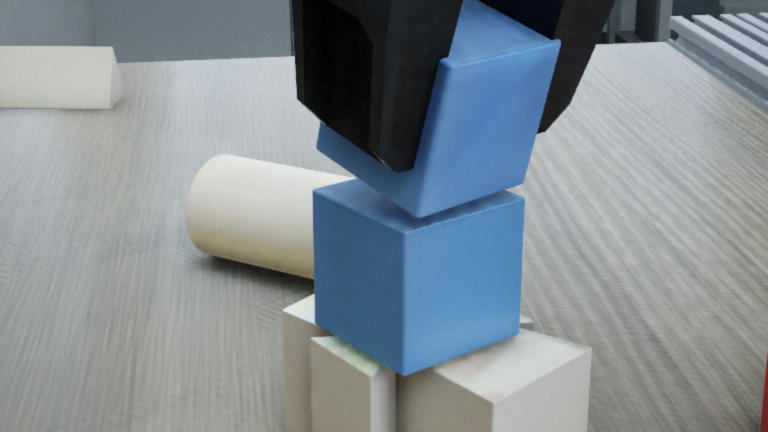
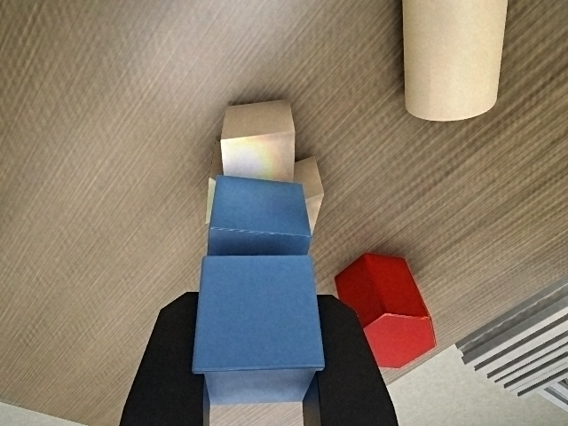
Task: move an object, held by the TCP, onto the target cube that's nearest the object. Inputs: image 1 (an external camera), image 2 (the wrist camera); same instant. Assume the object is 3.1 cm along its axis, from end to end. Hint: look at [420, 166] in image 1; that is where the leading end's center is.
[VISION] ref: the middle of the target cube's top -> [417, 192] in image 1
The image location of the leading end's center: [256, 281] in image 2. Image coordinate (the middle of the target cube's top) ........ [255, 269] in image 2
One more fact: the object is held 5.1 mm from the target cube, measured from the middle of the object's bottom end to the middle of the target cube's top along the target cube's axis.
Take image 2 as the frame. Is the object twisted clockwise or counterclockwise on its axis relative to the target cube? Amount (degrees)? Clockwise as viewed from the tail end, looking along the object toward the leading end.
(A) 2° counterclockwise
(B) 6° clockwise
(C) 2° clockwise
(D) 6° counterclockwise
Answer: D
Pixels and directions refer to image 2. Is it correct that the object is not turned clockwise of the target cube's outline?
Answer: Yes
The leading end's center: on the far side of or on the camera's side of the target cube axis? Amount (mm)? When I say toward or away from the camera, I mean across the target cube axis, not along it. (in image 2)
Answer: Far side, 0.2 mm
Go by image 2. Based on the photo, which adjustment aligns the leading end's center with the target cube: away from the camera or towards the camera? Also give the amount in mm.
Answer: Towards, 0.2 mm
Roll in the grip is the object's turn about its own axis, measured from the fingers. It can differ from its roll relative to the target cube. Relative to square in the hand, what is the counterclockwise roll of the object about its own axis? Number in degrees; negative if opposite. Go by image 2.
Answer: 1
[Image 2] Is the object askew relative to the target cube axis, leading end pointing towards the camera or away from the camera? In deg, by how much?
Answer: Towards, 15°
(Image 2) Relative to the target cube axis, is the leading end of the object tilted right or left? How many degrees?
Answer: Left, 1°
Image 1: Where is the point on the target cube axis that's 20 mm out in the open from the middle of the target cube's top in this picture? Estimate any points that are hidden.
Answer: [417, 93]
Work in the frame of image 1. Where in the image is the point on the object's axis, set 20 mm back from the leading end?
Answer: [440, 74]
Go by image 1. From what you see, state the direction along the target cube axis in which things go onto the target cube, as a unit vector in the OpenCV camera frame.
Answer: [0.01, 0.94, 0.35]
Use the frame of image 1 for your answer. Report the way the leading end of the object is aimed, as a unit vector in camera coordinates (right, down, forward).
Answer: [-0.18, 0.85, 0.50]
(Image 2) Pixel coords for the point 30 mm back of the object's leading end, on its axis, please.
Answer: [258, 385]
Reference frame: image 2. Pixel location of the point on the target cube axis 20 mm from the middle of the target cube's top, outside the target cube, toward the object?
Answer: [254, 320]
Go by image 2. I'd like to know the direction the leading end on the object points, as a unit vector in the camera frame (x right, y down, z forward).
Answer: [-0.05, -0.77, 0.64]
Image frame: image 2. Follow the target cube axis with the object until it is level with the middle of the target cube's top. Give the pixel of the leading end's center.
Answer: [256, 269]
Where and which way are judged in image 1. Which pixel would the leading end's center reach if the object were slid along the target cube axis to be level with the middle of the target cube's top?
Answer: [420, 191]
